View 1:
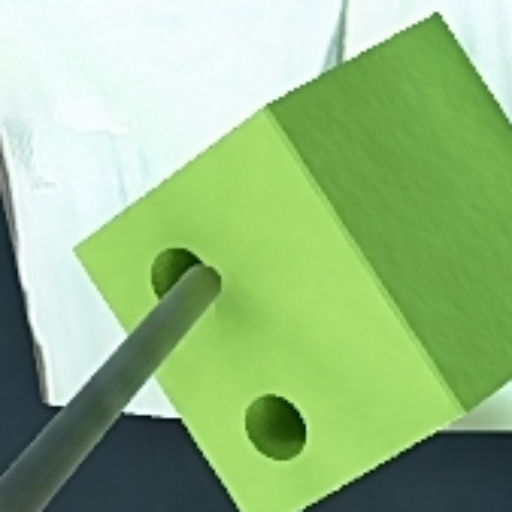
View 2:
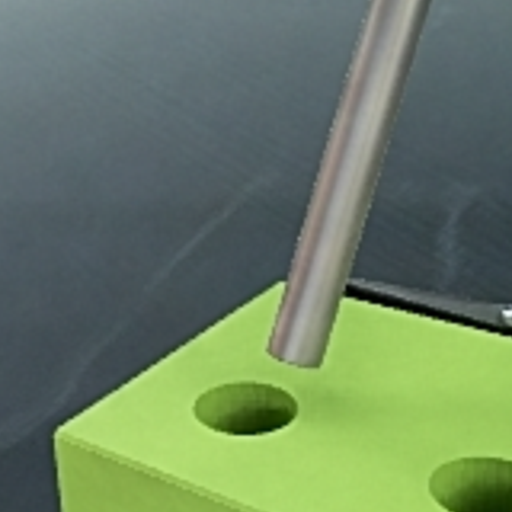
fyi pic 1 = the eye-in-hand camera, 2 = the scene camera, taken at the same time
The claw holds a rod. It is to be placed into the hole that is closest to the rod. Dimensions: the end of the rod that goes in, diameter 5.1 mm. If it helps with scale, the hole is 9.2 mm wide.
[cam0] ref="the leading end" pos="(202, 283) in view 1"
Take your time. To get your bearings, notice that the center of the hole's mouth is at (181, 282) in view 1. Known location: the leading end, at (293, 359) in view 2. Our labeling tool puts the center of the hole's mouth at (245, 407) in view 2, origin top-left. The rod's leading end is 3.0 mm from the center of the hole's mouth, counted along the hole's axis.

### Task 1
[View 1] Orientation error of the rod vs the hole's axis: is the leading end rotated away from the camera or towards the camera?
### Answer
Away

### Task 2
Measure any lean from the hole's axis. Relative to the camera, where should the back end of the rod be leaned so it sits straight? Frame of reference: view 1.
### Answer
Away from the camera

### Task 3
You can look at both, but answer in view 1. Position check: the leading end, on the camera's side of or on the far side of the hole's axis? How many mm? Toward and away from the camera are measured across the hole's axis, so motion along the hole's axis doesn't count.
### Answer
Camera's side, 5.1 mm

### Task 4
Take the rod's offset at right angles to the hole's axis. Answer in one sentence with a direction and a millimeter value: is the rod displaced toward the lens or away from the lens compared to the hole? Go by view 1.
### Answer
It is displaced 5.1 mm toward the lens.
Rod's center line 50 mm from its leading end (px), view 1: (126, 373)
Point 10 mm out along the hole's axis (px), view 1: (138, 307)
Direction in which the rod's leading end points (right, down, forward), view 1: [0.32, -0.33, 0.89]
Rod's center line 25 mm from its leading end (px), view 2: (376, 85)
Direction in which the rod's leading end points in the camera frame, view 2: [-0.25, 0.95, 0.16]
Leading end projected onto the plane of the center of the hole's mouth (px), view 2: (293, 389)
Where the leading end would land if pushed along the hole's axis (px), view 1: (215, 276)

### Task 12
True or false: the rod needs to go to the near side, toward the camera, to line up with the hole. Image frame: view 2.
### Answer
True

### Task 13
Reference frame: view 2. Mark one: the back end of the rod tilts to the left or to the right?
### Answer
right

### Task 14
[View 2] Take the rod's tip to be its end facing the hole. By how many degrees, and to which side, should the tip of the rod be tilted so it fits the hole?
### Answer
18° to the right
